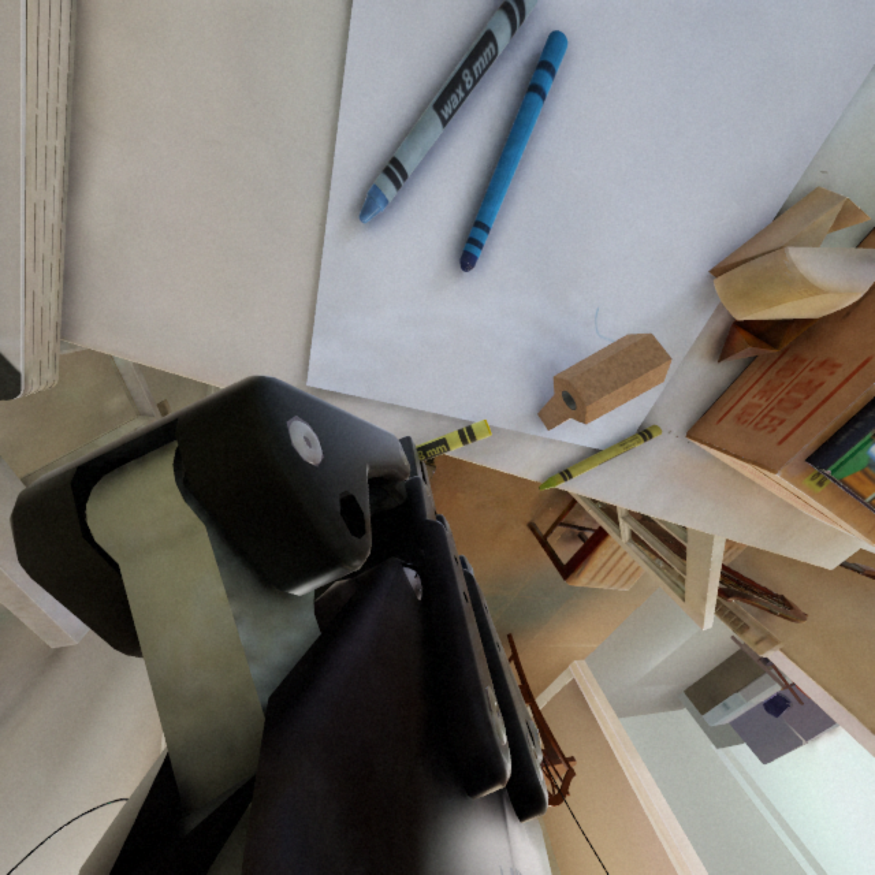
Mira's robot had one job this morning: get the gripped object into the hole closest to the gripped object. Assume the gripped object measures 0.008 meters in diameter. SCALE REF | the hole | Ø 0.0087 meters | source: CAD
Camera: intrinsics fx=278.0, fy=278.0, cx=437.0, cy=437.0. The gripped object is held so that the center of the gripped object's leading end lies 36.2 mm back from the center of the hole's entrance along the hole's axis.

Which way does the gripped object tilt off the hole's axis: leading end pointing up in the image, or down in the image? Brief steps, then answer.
Leading end at [489, 427]
30 mm back along its center line: [428, 450]
If it were straight, that would be at [431, 459]
The difference has a component of 10.0 px up in the image
At about 2.16 px/mm, that's 10.0 / 2.16 = 4.6 mm
Its back end leans asin(4.6 / 30) = 9° that way, so its leading end points down in the image
=> Down
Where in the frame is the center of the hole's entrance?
[568, 400]
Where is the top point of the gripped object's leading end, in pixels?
[485, 418]
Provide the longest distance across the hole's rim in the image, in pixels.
20
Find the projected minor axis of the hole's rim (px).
8
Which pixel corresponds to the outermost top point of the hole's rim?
[563, 392]
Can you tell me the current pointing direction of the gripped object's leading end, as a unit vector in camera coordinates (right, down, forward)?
[0.92, -0.36, -0.15]
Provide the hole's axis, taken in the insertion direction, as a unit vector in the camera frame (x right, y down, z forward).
[0.87, -0.49, -0.06]
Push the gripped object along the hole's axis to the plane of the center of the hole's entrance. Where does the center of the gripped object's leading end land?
[560, 386]
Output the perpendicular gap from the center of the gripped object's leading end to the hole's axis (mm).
7.1
